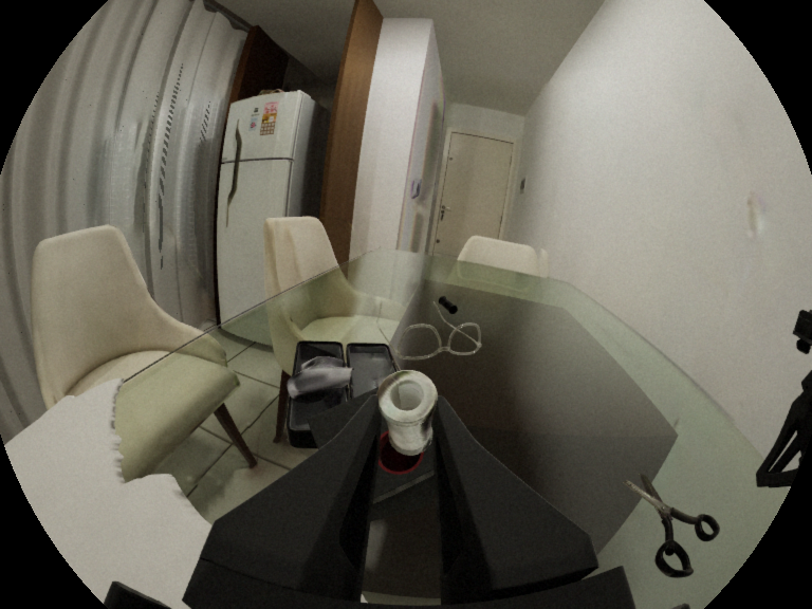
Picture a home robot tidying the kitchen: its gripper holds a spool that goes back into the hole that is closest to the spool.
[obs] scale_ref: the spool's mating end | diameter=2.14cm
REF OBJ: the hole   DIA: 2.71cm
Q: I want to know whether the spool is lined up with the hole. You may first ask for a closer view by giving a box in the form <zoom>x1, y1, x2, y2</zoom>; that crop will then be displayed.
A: <zoom>330, 390, 470, 530</zoom>
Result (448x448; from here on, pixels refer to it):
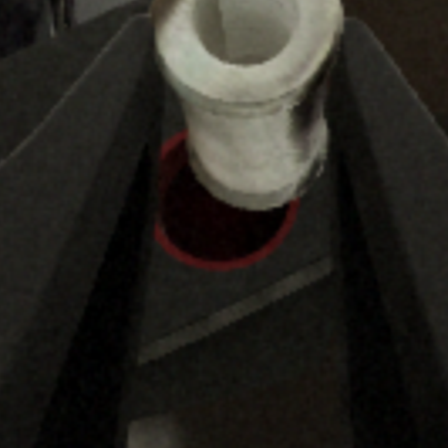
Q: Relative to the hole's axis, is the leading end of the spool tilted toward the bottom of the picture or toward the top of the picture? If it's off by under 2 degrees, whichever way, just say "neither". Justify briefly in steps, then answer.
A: Leading end at (257, 144)
30 mm back along its center line: (248, 80)
If it were straight, that would be at (249, 83)
The difference has a component of 3.3 px toward the top of the picture
At about 7.33 px/mm, that's 3.3 / 7.33 = 0.5 mm
Its rear end leans asin(0.5 / 30) = 1° that way, so its leading end points toward the bottom of the picture
So: neither
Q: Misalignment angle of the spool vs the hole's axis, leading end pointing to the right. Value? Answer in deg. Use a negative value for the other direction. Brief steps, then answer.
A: Leading end at (257, 144)
30 mm back along its center line: (248, 80)
If it were straight, that would be at (249, 83)
The difference has a component of 0.6 px to the left
At about 7.87 px/mm, that's 0.6 / 7.87 = 0.1 mm
Its rear end leans asin(0.1 / 30) = 0° that way
So: 0
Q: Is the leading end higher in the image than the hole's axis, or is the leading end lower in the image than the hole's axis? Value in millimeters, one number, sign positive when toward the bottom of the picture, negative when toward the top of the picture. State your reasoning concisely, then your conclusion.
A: Leading end at (257, 144), hole at (219, 194)
Gap along the axis ≈ 39.3 mm
Pushed straight in, it lands at (265, 196)
Its miss has a component of 2.5 px toward the bottom of the picture
Scale that way ≈ 4.89 px/mm
Offset = 2.5 / 4.89 = 0.5 mm
So: 0.5
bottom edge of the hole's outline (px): (219, 262)
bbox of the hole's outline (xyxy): [150, 129, 290, 261]
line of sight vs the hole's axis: 13 degrees
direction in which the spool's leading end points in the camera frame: [0.05, 0.66, 0.75]
